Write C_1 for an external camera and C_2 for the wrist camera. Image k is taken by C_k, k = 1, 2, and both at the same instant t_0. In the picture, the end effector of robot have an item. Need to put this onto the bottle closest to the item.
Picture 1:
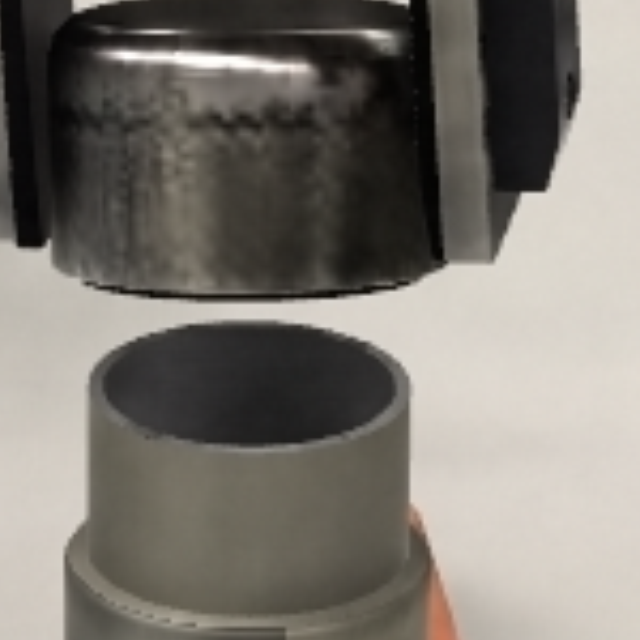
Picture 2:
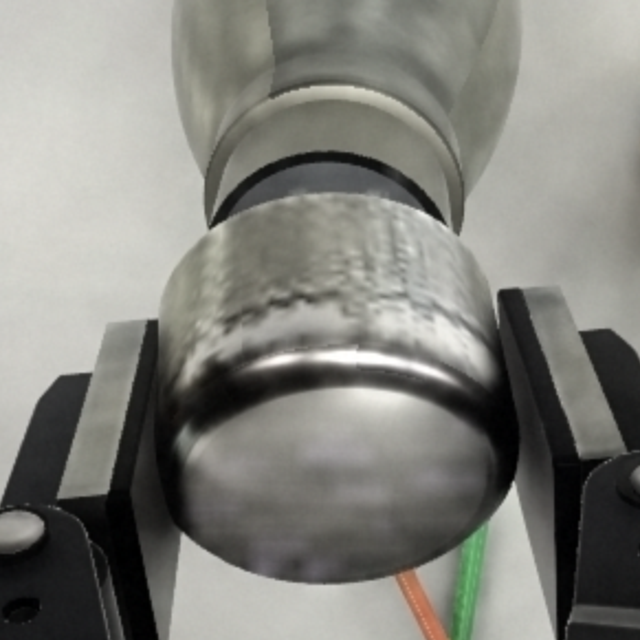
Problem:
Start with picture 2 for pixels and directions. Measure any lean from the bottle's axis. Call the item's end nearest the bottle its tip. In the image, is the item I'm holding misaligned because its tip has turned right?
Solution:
No
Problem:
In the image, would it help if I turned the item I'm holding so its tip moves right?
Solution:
Yes
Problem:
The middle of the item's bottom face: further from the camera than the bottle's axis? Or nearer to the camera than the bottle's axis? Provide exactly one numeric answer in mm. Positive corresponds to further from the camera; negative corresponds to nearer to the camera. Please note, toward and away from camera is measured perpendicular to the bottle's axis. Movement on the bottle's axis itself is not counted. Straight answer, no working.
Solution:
0
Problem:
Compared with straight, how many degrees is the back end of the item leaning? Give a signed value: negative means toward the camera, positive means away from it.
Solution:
+14°
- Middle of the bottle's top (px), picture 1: (249,385)
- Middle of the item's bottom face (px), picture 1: (250,276)
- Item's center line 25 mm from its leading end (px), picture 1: (248,23)
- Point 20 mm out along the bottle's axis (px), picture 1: (250,198)
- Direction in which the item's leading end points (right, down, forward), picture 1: [0.01, 0.99, 0.13]
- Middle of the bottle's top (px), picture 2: (329,268)
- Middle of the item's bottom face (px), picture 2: (325,314)
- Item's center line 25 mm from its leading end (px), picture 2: (337,479)
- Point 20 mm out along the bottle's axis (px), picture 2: (323,350)
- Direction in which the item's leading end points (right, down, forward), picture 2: [-0.06, -0.67, 0.74]
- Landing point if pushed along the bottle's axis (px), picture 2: (328,268)
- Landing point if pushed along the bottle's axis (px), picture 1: (250,384)
